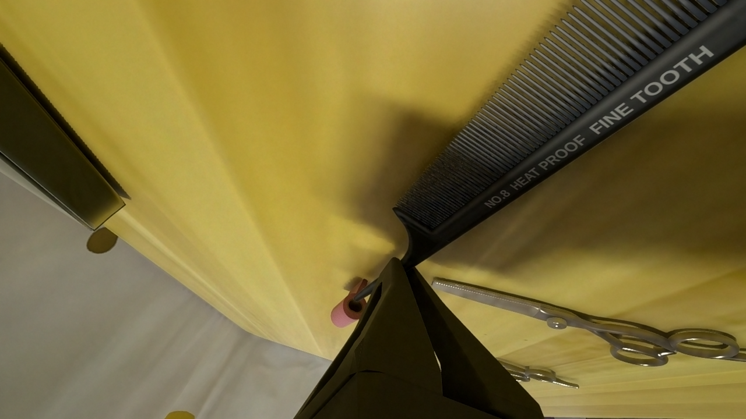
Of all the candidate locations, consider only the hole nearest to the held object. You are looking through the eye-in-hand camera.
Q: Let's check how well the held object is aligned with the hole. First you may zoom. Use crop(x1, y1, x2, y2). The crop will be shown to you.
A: crop(310, 250, 410, 350)
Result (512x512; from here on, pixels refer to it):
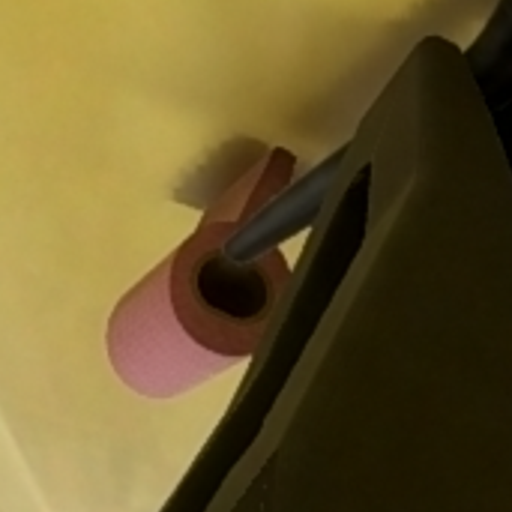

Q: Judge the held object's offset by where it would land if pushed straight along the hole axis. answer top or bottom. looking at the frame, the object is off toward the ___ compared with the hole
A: top

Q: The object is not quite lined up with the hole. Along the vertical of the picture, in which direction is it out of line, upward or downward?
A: Upward

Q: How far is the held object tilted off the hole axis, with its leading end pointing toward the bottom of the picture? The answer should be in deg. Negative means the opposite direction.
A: 1

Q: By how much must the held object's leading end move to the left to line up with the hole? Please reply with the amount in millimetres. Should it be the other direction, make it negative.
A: -1.9

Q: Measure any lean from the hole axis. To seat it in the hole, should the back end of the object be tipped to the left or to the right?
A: left

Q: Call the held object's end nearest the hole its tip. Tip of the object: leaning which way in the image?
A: Left

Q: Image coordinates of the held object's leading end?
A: [232, 255]

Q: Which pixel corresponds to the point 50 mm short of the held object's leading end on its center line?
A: [406, 138]

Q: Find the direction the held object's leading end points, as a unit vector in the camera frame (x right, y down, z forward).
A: [-0.42, 0.50, 0.76]

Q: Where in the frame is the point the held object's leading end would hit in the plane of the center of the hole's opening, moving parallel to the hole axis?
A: [220, 265]

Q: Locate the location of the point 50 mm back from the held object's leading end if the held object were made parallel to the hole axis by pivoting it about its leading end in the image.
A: [375, 145]

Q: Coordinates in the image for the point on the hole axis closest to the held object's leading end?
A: [245, 277]
